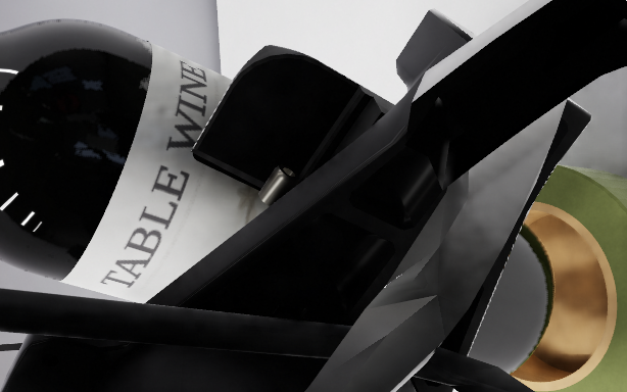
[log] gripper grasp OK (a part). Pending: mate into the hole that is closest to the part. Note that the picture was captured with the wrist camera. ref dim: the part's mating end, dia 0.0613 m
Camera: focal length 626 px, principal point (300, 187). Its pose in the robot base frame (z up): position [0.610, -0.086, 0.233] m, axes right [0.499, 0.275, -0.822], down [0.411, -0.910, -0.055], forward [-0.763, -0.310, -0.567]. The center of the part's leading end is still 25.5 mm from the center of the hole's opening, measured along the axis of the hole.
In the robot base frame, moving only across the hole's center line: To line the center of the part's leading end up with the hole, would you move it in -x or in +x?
-x
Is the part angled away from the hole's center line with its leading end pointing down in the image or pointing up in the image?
Down
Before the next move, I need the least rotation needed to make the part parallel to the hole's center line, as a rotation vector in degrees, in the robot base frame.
[13, 12, 0]
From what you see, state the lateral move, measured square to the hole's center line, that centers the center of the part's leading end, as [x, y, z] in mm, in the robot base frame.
[-2.8, -1.0, 0.0]
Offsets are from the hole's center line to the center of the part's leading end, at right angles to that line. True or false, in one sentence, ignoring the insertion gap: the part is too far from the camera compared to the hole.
False, it is not too far from the camera.
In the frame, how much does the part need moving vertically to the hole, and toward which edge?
0.8 mm, toward the top edge
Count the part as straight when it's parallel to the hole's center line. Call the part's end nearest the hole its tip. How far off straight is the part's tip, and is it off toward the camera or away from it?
2°, toward the camera
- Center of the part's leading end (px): (486, 299)
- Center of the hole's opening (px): (525, 294)
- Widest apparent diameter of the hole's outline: 175 px
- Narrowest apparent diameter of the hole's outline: 145 px
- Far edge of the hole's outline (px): (460, 298)
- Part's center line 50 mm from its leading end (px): (373, 257)
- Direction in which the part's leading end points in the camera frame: [0.83, 0.33, 0.45]
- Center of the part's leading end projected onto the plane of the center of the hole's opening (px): (532, 295)
